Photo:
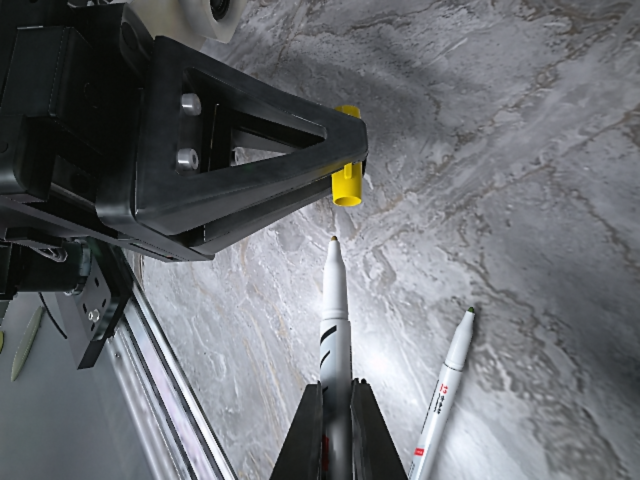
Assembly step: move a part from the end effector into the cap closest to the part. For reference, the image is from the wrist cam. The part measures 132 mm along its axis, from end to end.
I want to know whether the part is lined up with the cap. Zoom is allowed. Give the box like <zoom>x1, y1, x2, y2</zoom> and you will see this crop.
<zoom>260, 180, 400, 320</zoom>
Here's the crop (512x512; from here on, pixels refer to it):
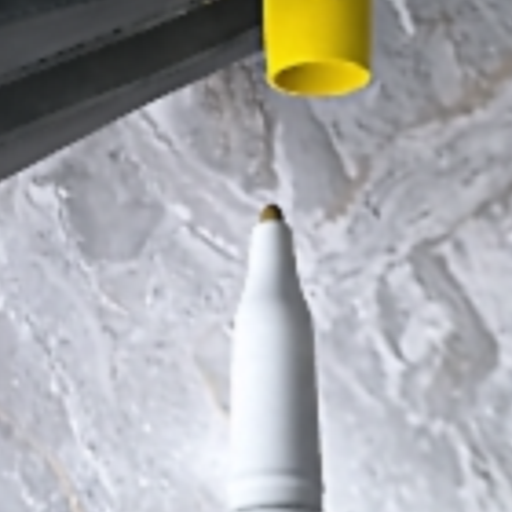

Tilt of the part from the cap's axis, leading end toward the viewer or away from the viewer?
Away

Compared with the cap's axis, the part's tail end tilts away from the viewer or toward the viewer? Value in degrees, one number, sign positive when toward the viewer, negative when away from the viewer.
13

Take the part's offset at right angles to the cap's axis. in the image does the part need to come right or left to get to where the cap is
right

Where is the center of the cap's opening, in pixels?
[319, 79]

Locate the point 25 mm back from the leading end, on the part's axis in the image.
[275, 440]

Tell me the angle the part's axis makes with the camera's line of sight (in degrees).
62°

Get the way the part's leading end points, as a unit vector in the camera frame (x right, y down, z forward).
[0.01, -0.89, 0.46]

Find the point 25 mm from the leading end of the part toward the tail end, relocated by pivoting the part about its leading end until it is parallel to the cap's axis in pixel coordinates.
[274, 451]

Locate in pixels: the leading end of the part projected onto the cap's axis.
[322, 204]

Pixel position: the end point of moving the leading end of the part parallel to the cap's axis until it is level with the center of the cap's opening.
[270, 79]
